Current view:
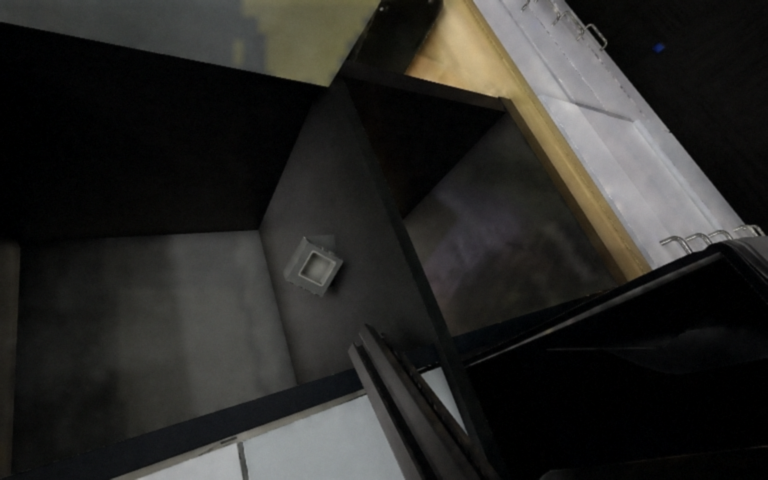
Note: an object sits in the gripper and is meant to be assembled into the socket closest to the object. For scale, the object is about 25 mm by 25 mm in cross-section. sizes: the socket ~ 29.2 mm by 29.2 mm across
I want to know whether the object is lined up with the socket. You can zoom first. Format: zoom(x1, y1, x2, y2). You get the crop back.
zoom(220, 190, 450, 420)
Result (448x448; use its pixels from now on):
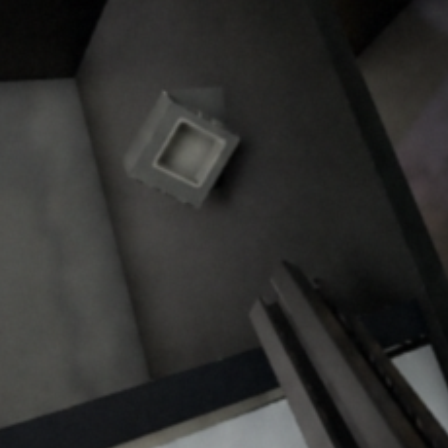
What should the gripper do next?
Swing the object's tail end 5 degrees right and 4 degrees down in the image, pivoting on its leading end. Move the object 3.5 mm left and 12.2 mm up in the image. Then push it straight in.
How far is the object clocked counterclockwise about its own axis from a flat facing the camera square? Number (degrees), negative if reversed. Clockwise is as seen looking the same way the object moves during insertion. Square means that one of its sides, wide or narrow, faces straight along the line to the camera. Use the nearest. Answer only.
+29
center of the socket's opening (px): (190, 153)
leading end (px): (291, 300)
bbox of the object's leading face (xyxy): [247, 258, 334, 341]
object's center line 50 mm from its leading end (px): (332, 367)
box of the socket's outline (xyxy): [155, 120, 223, 185]
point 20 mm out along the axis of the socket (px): (197, 163)
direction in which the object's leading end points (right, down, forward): [-0.29, -0.14, 0.95]
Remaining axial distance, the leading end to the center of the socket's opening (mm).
Unclear at this size: roughly 139 to 182 mm. A closer look would settle it.
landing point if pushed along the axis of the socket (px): (196, 172)
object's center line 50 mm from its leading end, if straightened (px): (345, 374)
